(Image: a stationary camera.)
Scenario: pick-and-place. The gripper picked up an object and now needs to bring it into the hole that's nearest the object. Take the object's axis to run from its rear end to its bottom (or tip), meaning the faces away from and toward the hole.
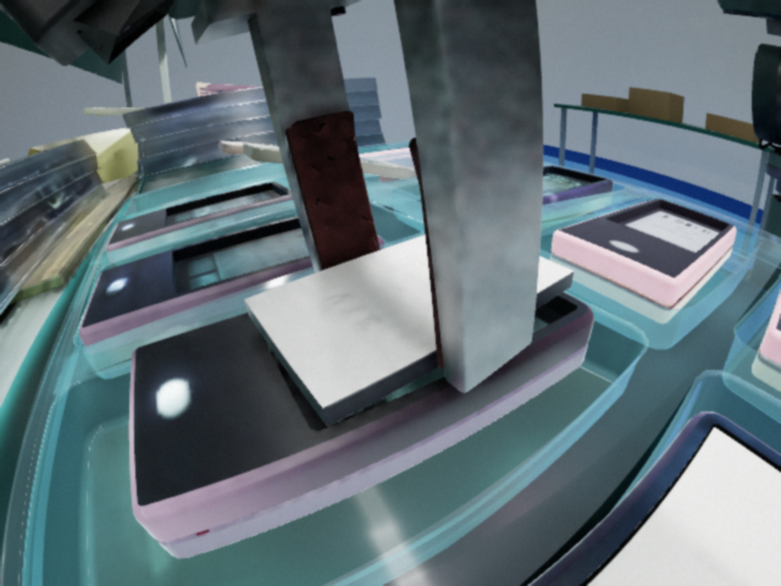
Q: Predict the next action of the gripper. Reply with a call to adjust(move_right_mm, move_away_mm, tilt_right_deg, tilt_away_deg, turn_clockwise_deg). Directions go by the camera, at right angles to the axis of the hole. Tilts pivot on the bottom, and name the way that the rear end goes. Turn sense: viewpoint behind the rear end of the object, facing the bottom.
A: adjust(0.5, 0.2, 1, 2, 5)
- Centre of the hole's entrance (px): (417,313)
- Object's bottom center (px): (414,301)
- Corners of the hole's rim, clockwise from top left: (251,316), (470,249), (582,307), (311,435)
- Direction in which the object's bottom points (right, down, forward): [0.07, 0.86, 0.51]
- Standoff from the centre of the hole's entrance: 3.3 mm
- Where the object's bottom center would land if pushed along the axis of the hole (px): (415,313)
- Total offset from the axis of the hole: 0.5 mm
